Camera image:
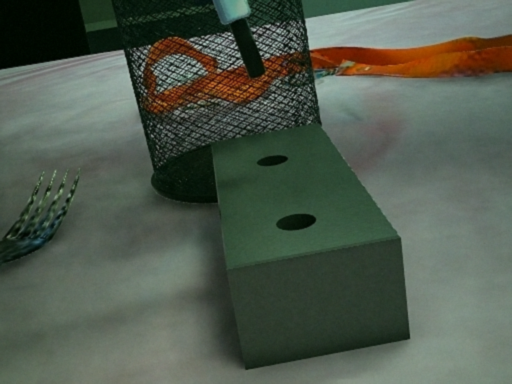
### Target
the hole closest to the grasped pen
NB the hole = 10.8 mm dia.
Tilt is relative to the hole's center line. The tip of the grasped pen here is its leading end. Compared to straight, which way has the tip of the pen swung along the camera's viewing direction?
Toward the camera

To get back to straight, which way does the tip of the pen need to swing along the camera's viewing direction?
Away from the camera

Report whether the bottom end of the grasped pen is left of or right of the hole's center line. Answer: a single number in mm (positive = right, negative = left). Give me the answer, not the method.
-0.2

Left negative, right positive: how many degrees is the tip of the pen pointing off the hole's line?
12°
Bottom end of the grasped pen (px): x=258, y=76
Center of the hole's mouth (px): x=272, y=160
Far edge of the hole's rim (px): x=271, y=155
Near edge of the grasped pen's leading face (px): x=258, y=77
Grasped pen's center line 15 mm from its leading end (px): x=241, y=32
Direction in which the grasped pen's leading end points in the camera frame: [0.36, 0.91, 0.21]

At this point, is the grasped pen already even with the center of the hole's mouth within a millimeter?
No
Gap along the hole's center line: 29.8 mm
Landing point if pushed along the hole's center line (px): x=272, y=162
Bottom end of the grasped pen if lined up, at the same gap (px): x=259, y=75
